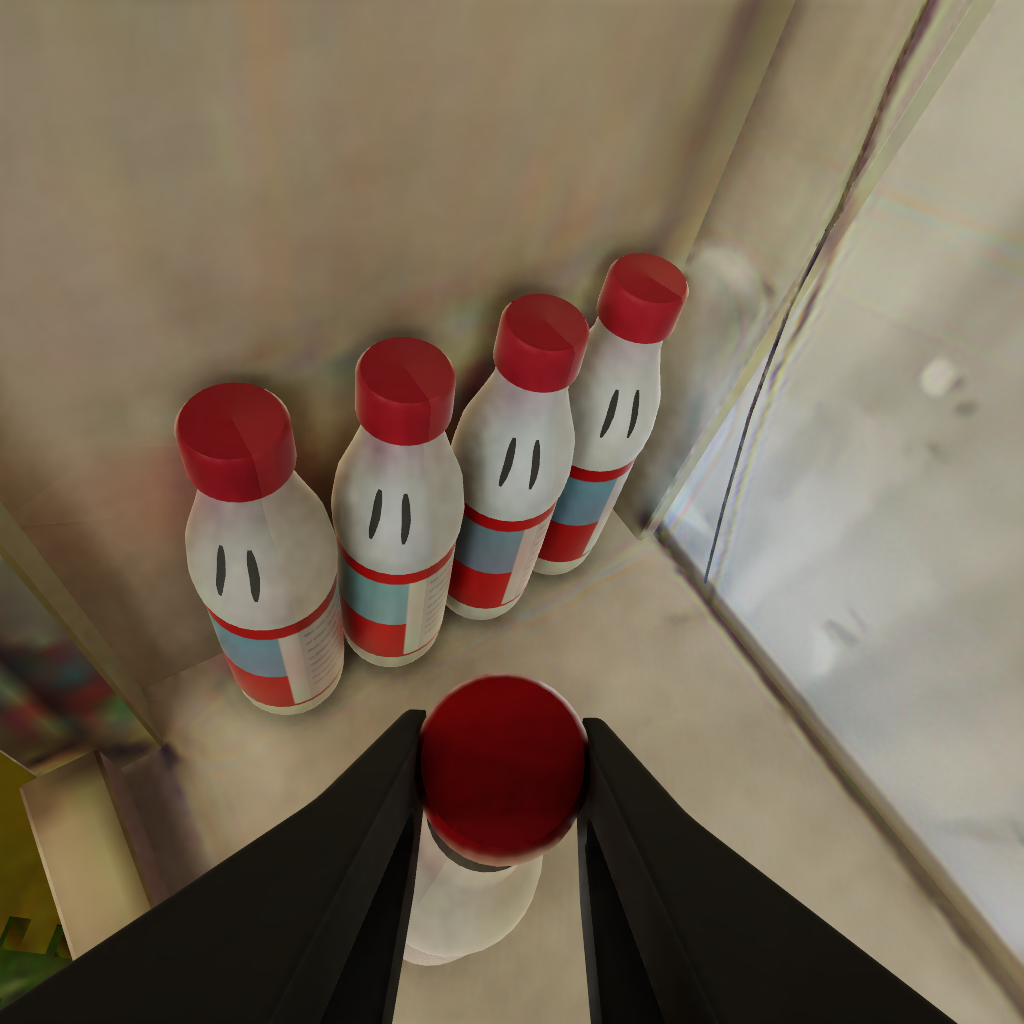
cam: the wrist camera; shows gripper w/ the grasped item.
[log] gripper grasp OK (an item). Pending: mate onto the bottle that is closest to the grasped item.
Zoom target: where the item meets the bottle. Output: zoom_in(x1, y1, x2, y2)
zoom_in(320, 670, 630, 980)
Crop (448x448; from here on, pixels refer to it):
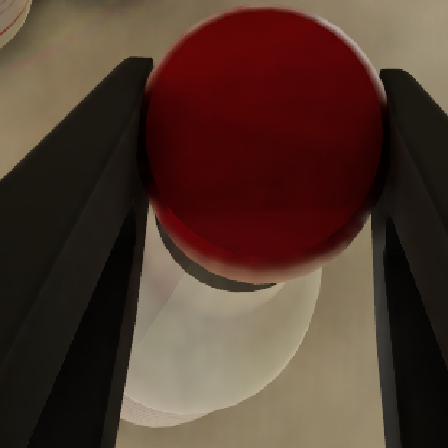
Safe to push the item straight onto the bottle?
Not yet. Tilt the item's upper end 8.1° right and 4.6° up in the image, pivoting on its leading end. Then guide it straight on.
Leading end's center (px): [263, 152]
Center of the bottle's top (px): [241, 195]
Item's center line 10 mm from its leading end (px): [263, 135]
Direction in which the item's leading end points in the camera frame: [-0.02, 0.48, 0.87]
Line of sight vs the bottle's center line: 13.7°
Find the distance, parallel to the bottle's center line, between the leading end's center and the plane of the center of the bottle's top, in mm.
Unclear when looking along the axis: roughly 10 to 25 mm. A look from the side would help.
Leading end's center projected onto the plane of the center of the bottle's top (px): [239, 190]
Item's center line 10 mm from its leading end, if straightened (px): [278, 127]
